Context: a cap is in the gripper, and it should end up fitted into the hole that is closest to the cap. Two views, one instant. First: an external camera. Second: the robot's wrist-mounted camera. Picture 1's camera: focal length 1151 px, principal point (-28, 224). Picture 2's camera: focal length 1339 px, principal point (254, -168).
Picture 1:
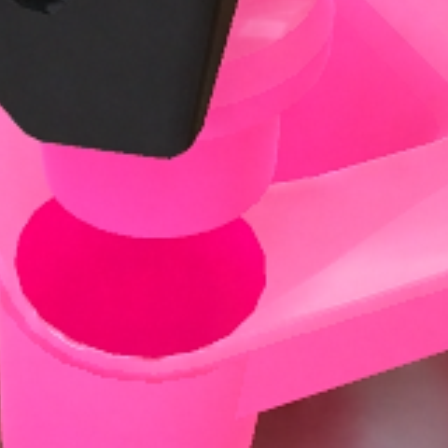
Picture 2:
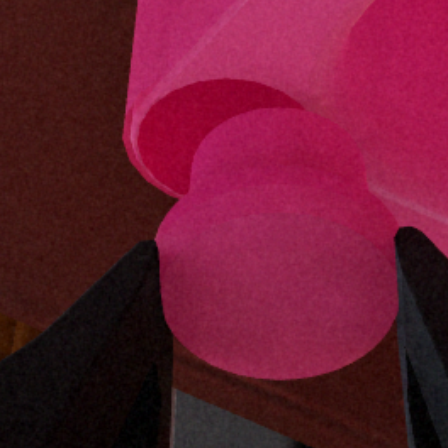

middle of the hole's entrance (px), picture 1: (139, 259)
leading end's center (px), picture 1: (157, 157)
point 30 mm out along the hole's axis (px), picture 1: (162, 2)
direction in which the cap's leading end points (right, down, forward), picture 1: [0.12, 0.72, 0.68]
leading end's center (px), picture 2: (278, 174)
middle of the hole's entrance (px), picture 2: (228, 143)
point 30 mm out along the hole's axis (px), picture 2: (223, 344)
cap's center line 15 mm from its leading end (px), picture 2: (279, 265)
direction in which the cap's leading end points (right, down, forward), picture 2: [0.01, -0.49, 0.87]
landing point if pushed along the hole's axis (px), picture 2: (277, 131)
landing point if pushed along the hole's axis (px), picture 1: (152, 210)
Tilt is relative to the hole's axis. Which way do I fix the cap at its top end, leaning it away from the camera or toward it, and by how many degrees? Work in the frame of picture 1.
Toward the camera, 2°
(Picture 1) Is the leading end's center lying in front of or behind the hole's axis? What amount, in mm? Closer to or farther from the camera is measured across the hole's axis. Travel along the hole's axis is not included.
behind, 6.8 mm
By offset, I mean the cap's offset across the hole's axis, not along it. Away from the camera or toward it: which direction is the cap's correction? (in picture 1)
Toward the camera.
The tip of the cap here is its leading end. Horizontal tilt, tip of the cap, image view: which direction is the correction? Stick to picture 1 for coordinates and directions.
Left
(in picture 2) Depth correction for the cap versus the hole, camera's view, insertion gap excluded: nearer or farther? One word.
farther
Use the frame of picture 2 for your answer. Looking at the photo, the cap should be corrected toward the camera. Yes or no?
No
